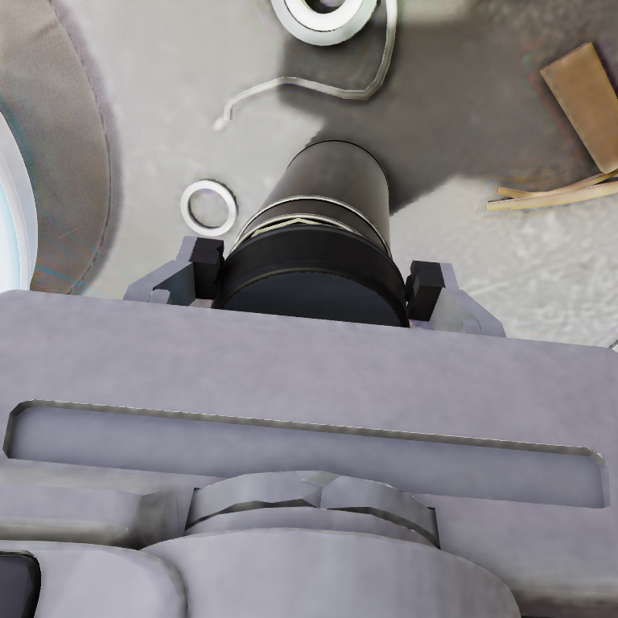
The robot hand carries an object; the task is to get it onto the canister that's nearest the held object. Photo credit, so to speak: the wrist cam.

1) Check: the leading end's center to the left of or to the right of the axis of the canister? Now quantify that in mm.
Right, 2.7 mm
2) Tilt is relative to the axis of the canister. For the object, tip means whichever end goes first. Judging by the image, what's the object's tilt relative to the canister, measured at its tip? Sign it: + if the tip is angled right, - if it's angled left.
-9.4°
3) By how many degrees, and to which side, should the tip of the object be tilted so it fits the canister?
9.4° to the right
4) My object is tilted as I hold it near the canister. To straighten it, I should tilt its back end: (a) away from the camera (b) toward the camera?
b
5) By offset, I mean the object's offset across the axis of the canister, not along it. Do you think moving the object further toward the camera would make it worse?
Yes
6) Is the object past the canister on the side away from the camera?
No
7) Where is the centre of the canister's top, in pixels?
(304, 298)
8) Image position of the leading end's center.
(309, 304)
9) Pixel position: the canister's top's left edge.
(220, 273)
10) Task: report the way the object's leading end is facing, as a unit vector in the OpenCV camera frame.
[0.02, -0.69, 0.73]
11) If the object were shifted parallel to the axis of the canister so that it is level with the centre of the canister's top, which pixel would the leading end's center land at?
(313, 290)
